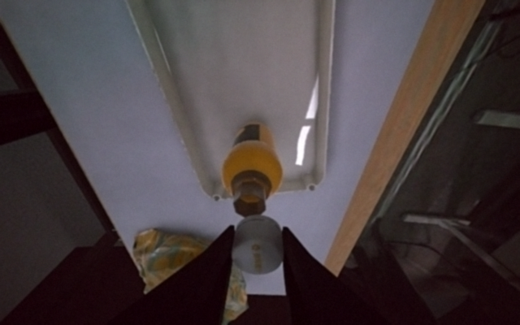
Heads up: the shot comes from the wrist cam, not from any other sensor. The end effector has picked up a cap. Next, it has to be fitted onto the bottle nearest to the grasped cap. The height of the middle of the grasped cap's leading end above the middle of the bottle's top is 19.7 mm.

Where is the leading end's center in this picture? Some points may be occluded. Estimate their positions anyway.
(258, 232)
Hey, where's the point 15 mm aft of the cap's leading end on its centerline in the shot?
(257, 252)
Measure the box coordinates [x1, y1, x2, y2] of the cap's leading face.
[235, 214, 281, 248]
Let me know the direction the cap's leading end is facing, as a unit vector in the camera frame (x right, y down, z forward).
[0.02, -0.42, 0.91]
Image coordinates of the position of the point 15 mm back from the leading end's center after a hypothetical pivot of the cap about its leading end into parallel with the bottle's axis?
(258, 254)
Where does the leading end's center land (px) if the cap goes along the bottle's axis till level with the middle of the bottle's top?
(258, 210)
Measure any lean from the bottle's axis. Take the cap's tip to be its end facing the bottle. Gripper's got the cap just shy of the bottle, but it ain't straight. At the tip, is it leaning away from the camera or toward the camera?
Away
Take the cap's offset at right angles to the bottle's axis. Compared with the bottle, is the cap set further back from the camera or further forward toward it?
Further back
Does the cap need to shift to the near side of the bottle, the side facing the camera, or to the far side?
near
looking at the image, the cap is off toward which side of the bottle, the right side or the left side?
the right side
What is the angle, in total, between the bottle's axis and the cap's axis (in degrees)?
6°
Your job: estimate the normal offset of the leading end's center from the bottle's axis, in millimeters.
7.9 mm
